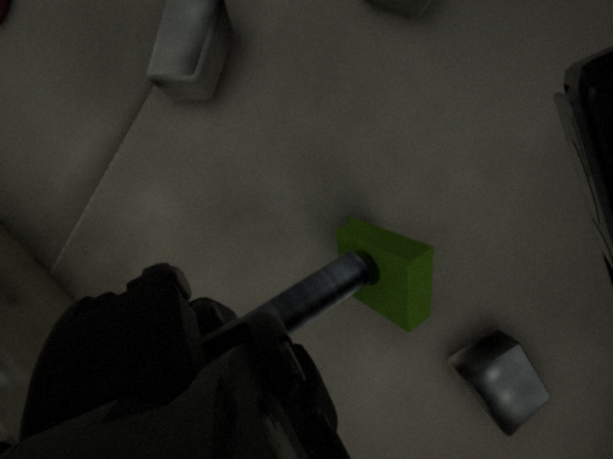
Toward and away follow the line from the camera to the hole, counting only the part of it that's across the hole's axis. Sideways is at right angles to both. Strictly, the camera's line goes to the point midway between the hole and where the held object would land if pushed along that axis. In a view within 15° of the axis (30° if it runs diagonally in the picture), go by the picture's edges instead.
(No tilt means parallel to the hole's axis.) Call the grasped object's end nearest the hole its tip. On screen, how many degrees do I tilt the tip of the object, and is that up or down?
3.0°, down
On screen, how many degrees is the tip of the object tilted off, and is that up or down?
3.0°, up
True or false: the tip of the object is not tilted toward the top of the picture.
False
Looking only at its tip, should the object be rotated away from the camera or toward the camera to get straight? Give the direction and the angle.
Away from the camera, 10.3°
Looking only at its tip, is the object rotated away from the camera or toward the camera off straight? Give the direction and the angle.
Toward the camera, 10.3°
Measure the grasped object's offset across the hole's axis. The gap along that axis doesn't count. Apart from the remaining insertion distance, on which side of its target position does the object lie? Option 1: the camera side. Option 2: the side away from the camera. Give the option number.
1
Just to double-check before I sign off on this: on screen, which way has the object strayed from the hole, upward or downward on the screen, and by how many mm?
Upward, 1.9 mm
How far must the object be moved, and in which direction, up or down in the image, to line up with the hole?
1.9 mm down
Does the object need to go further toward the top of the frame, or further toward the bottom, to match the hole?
Further toward the bottom
